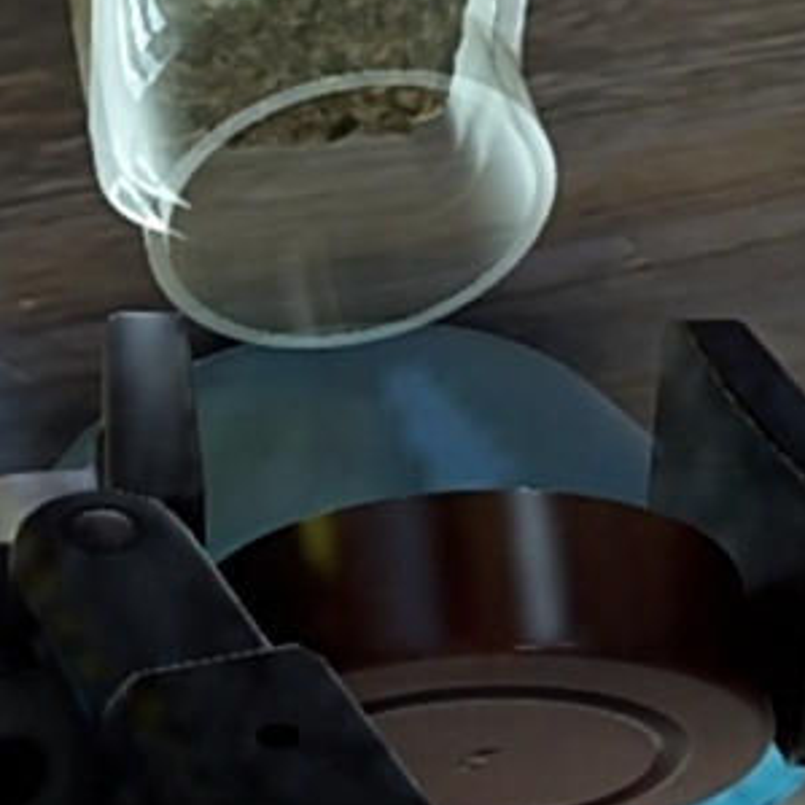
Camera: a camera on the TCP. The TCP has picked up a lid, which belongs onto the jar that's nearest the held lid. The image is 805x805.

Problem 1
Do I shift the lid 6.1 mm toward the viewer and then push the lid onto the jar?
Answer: No. Swing the lid's back end 9 deg to the right and 4 deg toward the viewer, pivoting on its leading end. Then make that move, and push it straight on.
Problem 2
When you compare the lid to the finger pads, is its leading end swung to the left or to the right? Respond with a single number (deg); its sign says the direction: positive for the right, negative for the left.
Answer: 0
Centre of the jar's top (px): (351, 219)
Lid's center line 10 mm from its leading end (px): (472, 734)
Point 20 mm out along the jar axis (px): (401, 393)
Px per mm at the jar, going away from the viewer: 6.9
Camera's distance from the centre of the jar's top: 17.4 cm
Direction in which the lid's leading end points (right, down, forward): [0.01, -0.79, 0.62]
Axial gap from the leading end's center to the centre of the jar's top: 37.7 mm
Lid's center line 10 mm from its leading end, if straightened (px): (490, 727)
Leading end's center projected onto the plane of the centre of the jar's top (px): (358, 260)
